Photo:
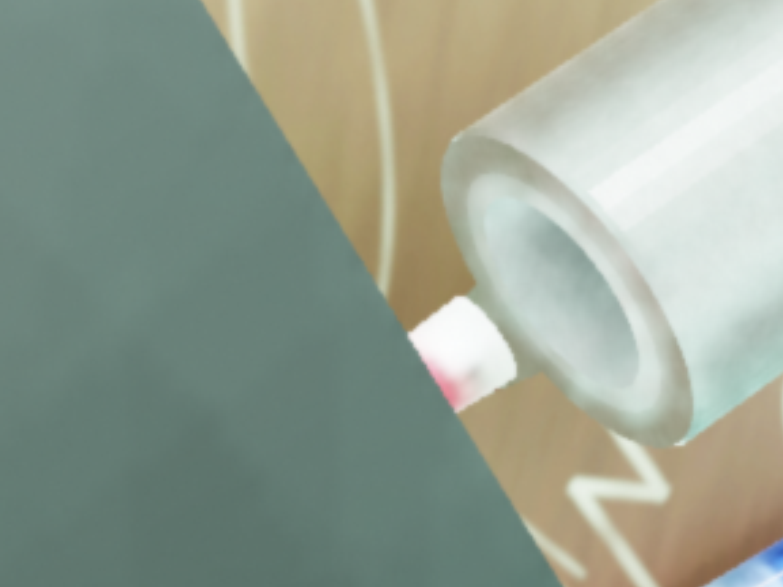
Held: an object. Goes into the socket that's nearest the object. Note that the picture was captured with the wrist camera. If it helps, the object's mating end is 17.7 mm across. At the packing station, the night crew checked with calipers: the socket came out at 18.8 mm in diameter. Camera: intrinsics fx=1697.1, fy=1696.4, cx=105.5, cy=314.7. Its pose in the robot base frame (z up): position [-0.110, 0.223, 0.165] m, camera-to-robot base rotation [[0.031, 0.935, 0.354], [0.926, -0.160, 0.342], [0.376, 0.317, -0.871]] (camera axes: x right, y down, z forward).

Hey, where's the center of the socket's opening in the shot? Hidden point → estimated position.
[559, 293]
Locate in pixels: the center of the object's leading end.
[485, 337]
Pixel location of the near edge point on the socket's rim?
[597, 267]
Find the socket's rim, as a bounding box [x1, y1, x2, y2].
[484, 196, 639, 388]
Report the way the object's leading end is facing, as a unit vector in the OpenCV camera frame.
[0.83, -0.55, 0.11]
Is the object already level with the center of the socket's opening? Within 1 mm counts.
No
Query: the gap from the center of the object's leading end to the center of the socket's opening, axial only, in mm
6
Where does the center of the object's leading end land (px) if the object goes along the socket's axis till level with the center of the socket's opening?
[539, 299]
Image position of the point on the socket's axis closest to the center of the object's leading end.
[502, 332]
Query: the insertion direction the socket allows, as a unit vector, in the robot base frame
[-0.43, 0.90, 0.00]
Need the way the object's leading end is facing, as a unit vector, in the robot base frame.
[-0.45, 0.89, 0.05]
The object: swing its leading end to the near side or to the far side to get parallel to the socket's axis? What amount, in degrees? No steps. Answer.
2.9° to the far side
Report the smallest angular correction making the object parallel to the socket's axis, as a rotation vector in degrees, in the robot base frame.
[-2, -1, -1]
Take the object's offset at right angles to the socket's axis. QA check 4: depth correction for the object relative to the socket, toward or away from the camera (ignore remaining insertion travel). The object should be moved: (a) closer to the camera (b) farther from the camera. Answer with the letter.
a
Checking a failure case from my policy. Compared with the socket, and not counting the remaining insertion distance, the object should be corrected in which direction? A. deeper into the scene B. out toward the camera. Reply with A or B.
B
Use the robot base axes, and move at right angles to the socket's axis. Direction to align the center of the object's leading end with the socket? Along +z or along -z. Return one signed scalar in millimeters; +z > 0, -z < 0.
+4
